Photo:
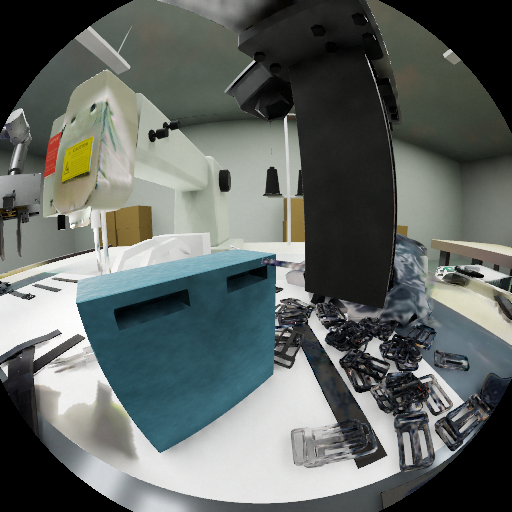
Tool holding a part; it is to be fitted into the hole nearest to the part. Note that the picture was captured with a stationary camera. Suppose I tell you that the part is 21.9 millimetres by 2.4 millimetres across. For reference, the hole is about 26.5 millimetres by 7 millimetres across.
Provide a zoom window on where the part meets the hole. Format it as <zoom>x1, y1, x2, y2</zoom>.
<zoom>220, 230, 350, 360</zoom>
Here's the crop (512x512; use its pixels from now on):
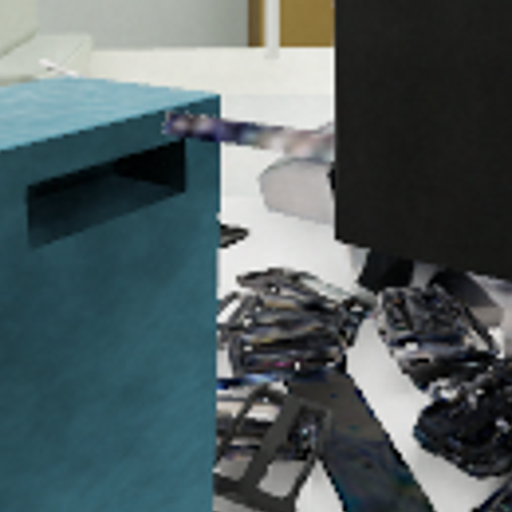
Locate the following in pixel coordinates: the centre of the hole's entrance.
[115, 189]
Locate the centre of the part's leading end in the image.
[212, 127]
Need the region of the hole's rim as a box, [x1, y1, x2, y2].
[25, 137, 186, 251]
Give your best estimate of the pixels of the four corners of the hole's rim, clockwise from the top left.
[25, 186], [186, 137], [186, 191], [29, 251]
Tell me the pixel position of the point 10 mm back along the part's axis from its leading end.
[287, 138]
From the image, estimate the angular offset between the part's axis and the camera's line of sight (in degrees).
55.9°
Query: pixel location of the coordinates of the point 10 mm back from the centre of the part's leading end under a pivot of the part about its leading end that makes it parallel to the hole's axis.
[287, 138]
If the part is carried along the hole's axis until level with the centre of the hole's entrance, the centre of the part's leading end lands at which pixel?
[171, 120]
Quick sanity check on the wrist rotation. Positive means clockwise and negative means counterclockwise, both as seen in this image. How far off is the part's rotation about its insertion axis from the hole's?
13.9°
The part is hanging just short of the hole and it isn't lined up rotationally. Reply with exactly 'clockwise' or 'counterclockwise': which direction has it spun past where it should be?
clockwise
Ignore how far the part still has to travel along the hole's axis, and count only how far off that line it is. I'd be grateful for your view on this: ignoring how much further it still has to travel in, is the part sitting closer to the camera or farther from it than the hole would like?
farther
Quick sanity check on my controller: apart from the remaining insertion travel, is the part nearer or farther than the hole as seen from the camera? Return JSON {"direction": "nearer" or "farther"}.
{"direction": "farther"}
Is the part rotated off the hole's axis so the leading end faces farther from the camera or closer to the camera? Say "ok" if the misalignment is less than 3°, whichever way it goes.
ok
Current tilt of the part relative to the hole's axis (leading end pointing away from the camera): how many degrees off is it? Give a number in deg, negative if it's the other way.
-0.3
